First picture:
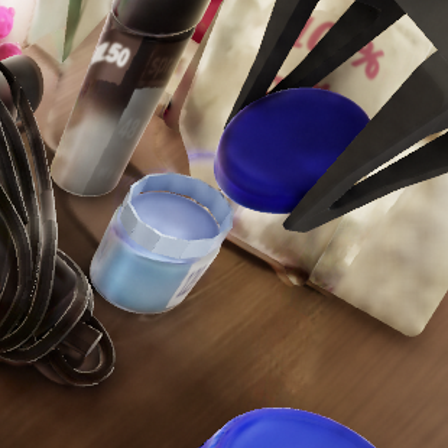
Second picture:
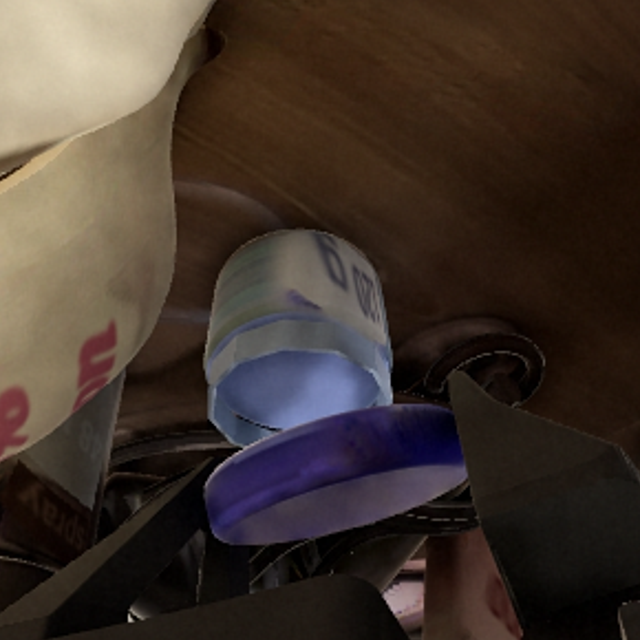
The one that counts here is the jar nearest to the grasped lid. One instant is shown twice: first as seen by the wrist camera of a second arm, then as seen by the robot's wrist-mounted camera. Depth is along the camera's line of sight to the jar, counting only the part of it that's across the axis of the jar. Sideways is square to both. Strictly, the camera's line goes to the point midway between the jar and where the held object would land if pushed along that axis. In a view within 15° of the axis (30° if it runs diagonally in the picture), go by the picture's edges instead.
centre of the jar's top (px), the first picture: (180, 206)
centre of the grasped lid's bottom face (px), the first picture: (286, 163)
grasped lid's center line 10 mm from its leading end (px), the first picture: (293, 145)
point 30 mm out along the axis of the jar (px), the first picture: (213, 151)
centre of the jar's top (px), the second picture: (298, 409)
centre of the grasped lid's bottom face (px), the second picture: (334, 453)
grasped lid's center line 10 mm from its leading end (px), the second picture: (345, 495)
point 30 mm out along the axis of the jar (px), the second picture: (298, 500)
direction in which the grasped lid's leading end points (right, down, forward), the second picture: [-0.23, -0.92, 0.32]
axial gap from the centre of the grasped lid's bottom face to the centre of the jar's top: 34.8 mm
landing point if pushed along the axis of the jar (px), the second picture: (329, 339)
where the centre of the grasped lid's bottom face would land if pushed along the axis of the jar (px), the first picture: (240, 226)

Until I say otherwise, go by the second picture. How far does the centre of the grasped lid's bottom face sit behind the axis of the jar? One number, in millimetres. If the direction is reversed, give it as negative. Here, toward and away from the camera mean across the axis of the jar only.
-29.0

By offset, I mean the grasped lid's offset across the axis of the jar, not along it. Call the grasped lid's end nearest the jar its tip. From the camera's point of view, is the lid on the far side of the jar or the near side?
The near side

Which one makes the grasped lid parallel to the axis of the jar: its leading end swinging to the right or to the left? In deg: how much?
right, 13°

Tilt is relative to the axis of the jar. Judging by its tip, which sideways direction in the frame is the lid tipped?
Left

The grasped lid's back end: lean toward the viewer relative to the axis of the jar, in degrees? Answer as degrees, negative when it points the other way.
-18

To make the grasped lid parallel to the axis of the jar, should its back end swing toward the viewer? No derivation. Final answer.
yes

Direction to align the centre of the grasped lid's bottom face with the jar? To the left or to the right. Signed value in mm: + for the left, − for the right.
8.8

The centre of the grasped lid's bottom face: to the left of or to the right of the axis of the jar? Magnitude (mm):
right, 8.8 mm

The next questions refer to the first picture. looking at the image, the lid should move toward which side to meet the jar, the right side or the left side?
the left side
